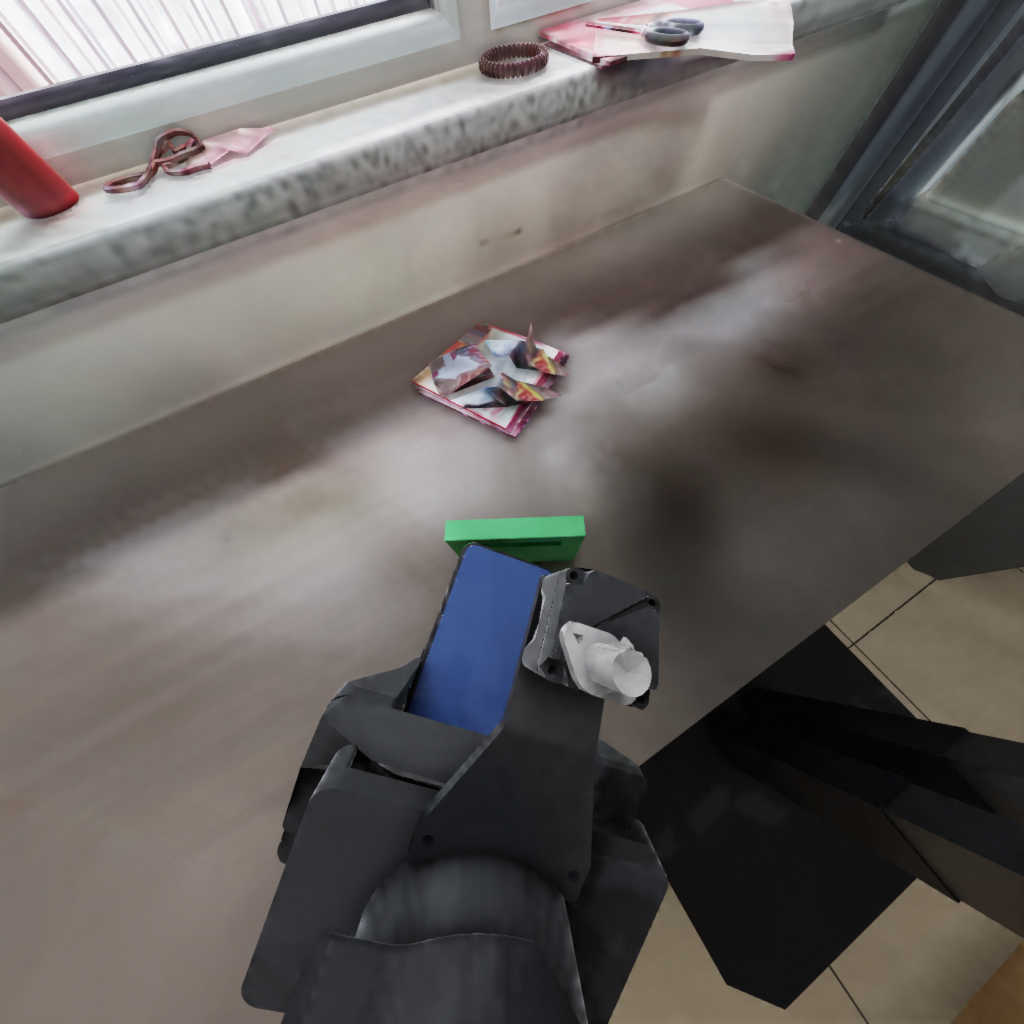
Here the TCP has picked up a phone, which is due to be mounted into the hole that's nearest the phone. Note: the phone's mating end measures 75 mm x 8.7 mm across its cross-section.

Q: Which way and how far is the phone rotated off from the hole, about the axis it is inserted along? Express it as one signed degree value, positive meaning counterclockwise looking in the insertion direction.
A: -19°

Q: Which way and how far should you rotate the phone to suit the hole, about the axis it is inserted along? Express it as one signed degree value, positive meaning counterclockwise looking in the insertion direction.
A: +19°

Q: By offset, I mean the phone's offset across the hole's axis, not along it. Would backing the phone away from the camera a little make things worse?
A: No

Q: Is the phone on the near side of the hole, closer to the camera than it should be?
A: Yes

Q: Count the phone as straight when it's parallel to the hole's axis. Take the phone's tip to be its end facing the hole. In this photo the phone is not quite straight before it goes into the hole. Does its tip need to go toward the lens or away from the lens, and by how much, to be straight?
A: Toward the lens, 10°

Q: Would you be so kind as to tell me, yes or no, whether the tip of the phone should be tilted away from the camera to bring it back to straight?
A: No

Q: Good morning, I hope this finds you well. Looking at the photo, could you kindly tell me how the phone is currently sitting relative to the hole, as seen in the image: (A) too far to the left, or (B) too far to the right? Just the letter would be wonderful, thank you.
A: A

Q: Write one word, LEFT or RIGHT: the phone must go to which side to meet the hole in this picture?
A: RIGHT

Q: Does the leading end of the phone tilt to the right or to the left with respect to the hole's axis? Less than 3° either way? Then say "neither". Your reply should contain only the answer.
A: Right

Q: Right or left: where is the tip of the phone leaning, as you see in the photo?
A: right
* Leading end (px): (512, 556)
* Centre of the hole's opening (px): (515, 544)
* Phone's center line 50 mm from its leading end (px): (494, 622)
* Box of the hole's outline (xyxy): [468, 541, 564, 548]
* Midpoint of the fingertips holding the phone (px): (477, 686)
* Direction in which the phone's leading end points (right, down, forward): [0.24, -0.81, 0.54]
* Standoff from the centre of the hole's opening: 11.8 mm
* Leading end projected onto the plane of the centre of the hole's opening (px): (512, 541)
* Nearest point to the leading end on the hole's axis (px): (516, 559)
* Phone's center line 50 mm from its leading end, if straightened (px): (513, 626)
